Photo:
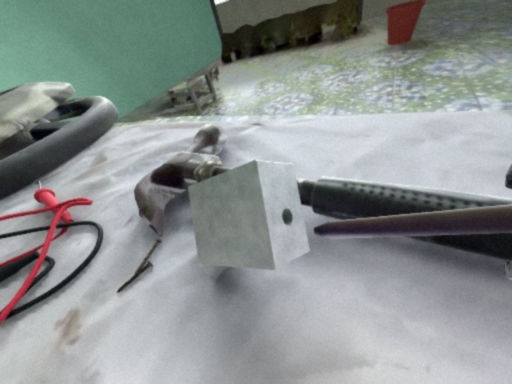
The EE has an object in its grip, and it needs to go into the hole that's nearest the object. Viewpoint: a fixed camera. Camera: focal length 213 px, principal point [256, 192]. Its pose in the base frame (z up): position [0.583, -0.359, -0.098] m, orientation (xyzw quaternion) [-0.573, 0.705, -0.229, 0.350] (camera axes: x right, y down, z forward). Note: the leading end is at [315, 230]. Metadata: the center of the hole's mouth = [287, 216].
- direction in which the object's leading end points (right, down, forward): [-0.72, 0.18, 0.67]
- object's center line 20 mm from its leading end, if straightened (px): [376, 226]

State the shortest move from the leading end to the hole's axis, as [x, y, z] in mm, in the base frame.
[2.9, 1.7, 6.6]

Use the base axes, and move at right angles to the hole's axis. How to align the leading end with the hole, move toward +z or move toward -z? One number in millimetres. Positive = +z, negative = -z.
6.6

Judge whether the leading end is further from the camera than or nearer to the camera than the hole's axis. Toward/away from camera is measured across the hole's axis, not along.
further

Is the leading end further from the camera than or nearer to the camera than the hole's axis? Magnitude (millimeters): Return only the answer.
4.1 mm further

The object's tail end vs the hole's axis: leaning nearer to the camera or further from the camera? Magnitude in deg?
0 degrees
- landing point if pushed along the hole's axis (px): [295, 232]
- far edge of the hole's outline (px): [292, 216]

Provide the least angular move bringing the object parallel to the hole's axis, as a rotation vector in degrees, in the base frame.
[0, 0, 0]
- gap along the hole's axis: 8.7 mm

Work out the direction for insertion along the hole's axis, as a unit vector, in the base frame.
[0.46, 0.79, -0.40]
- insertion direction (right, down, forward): [-0.72, 0.19, 0.67]

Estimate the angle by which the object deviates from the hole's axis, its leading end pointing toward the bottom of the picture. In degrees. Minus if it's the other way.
0

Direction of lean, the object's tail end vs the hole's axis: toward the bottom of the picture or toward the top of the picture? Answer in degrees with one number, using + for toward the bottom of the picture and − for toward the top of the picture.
0

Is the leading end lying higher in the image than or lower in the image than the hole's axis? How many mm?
6.2 mm lower

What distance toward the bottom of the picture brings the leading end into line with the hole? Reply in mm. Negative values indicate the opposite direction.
-6.2
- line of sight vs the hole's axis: 55 degrees
